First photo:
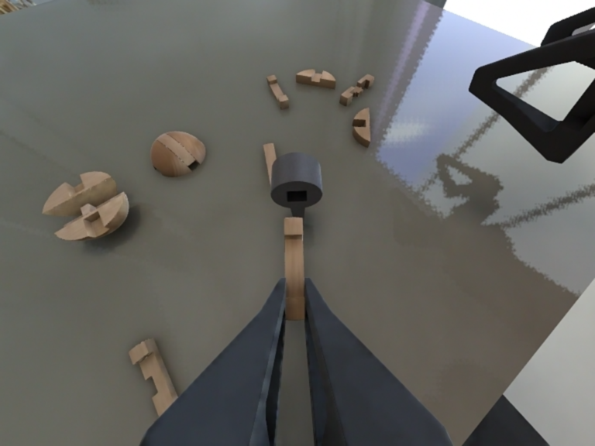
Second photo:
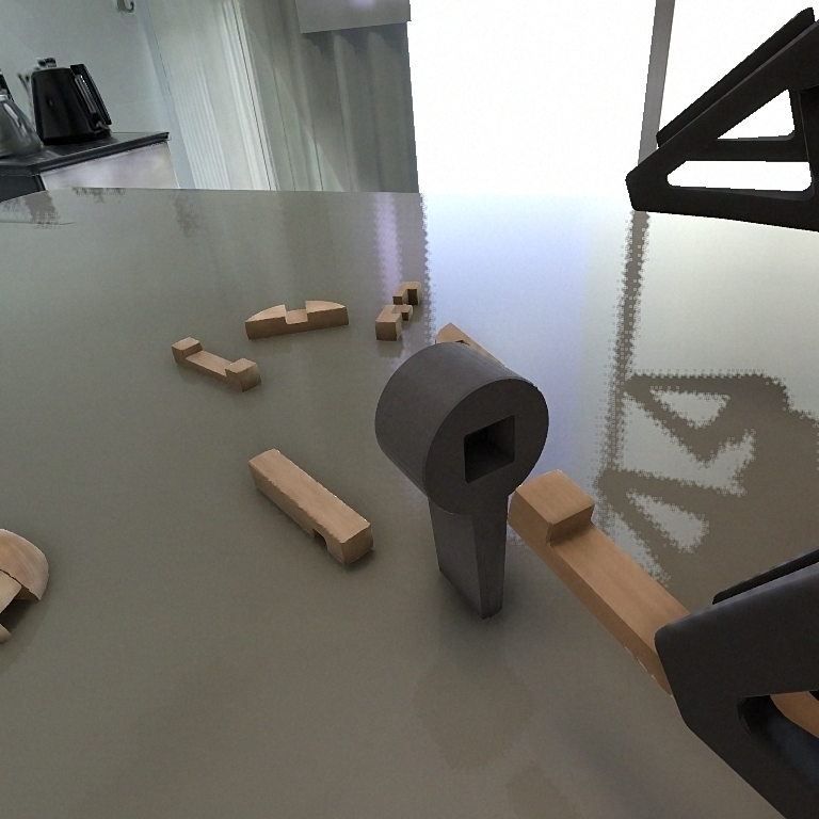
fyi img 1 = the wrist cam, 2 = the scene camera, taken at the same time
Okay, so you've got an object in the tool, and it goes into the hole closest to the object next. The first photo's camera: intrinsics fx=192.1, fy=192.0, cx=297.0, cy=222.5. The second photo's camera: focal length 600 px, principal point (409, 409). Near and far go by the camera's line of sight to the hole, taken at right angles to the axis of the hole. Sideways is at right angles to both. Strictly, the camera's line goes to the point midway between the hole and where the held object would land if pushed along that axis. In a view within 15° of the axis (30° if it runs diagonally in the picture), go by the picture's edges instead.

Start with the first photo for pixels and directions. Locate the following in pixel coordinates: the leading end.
(293, 218)

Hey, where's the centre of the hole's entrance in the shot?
(296, 196)

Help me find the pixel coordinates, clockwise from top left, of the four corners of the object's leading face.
(284, 215), (302, 215), (301, 220), (284, 220)

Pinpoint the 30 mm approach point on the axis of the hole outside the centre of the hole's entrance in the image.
(297, 239)

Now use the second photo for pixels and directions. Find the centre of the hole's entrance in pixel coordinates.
(490, 449)

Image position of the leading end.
(528, 492)

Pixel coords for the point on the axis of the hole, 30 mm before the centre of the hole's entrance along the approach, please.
(590, 527)

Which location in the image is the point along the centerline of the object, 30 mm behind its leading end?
(647, 606)

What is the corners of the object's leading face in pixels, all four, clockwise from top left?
(510, 483), (554, 463), (545, 500), (503, 520)

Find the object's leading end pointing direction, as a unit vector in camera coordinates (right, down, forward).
[-0.52, -0.54, 0.67]

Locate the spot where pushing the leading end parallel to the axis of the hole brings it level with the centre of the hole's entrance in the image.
(481, 453)

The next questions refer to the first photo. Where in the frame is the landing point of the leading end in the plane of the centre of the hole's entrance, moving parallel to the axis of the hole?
(292, 196)

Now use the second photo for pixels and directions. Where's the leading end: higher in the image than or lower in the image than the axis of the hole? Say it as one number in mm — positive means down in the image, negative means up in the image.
2

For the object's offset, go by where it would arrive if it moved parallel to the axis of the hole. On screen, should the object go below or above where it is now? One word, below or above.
above

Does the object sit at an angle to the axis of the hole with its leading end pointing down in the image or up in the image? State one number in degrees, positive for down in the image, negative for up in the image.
-5

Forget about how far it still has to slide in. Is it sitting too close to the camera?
Yes

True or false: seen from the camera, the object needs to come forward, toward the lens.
False

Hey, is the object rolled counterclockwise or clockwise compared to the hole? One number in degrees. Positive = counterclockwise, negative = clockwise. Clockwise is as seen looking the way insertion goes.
-3

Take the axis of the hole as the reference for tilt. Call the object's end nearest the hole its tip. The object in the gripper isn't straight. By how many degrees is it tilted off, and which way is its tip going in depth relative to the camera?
6°, tip toward the camera

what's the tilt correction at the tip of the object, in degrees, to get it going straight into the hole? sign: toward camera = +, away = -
-6°
